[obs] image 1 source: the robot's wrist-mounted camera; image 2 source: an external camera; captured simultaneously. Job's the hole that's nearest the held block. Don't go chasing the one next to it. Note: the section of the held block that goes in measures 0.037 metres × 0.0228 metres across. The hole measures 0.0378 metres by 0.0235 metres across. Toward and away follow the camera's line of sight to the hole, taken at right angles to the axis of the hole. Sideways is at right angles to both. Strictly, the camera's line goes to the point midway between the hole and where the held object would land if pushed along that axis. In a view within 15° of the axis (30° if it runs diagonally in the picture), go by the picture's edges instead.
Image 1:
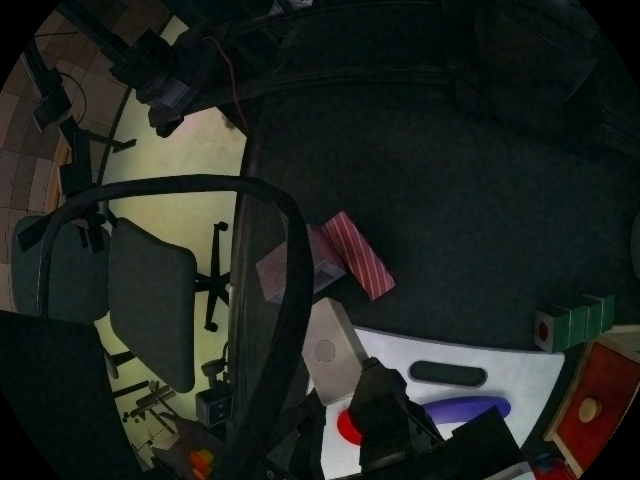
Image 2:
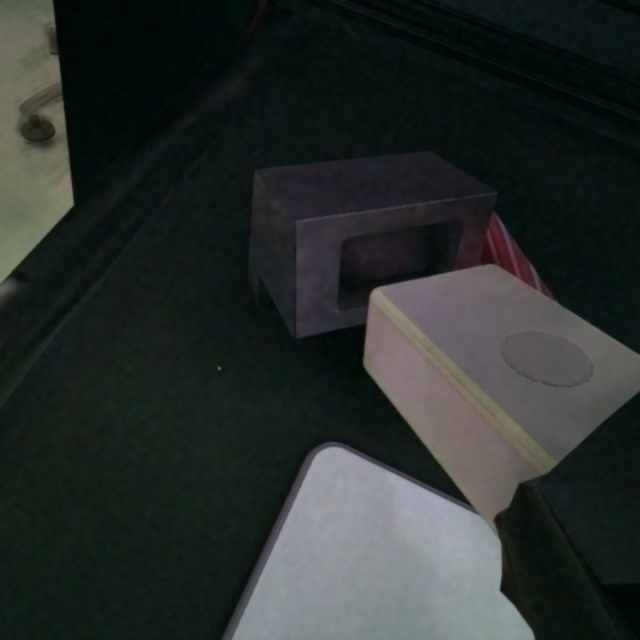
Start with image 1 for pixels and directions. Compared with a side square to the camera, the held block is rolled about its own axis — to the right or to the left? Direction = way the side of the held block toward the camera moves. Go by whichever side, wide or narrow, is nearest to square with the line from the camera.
left

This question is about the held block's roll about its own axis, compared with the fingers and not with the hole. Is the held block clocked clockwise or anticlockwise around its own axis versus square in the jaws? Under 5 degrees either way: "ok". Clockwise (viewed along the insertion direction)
ok

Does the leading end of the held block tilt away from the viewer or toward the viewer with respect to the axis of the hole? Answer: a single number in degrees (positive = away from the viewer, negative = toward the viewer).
3.7

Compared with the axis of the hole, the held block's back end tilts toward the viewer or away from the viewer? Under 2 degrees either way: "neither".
toward

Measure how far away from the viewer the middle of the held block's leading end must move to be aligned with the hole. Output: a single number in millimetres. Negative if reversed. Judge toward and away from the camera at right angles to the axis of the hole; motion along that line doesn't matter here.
-2.6

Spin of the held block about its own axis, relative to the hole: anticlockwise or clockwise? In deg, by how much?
clockwise, 1.2 degrees

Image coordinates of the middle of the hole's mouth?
(308, 285)

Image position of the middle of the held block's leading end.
(315, 310)

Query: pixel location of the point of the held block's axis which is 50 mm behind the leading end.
(340, 369)

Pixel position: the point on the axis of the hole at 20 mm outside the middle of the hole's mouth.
(317, 307)

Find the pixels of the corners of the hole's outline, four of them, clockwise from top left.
(282, 294), (319, 269), (334, 276), (299, 299)

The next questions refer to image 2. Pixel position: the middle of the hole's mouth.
(400, 265)

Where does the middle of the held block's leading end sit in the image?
(426, 311)

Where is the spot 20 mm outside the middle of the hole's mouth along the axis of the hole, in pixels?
(438, 304)

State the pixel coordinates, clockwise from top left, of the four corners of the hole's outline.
(341, 238), (465, 218), (449, 288), (336, 312)

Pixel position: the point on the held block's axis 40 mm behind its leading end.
(544, 419)

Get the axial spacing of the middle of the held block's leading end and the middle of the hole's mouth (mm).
20.3 mm

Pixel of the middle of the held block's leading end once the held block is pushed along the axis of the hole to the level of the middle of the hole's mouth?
(388, 271)

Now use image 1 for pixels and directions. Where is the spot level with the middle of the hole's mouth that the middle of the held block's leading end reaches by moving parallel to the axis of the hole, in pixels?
(306, 288)

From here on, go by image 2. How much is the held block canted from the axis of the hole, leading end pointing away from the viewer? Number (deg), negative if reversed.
1.2

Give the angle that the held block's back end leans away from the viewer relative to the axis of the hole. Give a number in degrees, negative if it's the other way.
-1.2
